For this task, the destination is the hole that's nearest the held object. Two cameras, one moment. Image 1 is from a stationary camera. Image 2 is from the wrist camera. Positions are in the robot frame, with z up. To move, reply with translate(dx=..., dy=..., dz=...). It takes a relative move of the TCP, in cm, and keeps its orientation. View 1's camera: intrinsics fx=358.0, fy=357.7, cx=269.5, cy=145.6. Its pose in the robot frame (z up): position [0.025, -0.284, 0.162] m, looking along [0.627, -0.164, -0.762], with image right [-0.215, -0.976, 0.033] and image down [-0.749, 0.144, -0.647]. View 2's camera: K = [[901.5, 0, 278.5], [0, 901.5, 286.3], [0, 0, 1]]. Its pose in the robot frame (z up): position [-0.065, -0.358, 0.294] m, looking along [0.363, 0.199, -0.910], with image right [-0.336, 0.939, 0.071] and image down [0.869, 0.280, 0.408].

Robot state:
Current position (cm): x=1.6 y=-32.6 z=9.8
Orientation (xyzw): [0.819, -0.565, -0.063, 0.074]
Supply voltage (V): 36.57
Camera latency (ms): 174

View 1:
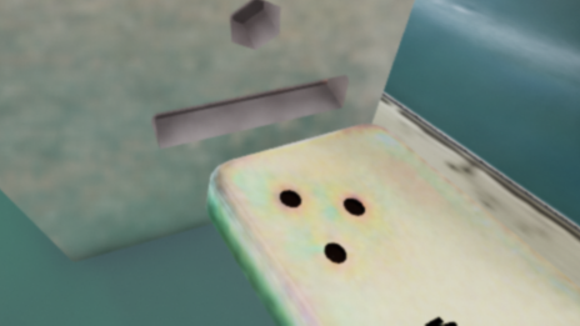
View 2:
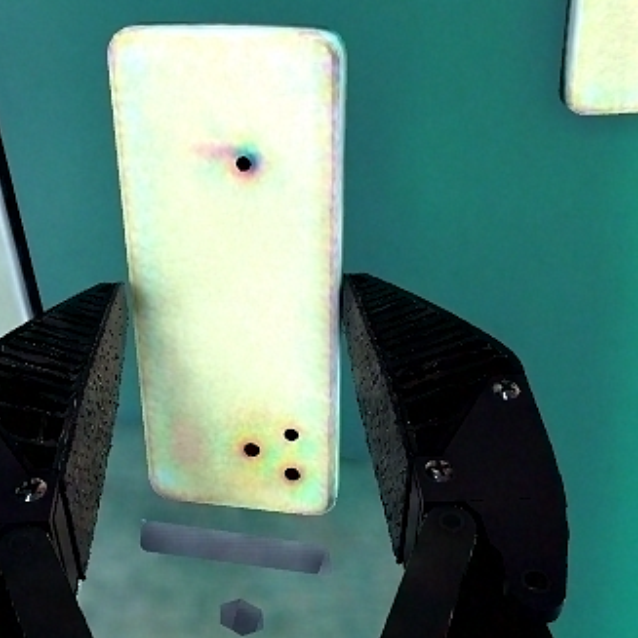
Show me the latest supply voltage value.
36.57 V
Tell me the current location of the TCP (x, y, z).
x=1.6 y=-32.6 z=9.8
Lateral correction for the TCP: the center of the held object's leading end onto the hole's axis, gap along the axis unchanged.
translate(dx=0.0, dy=0.3, dz=-0.7)
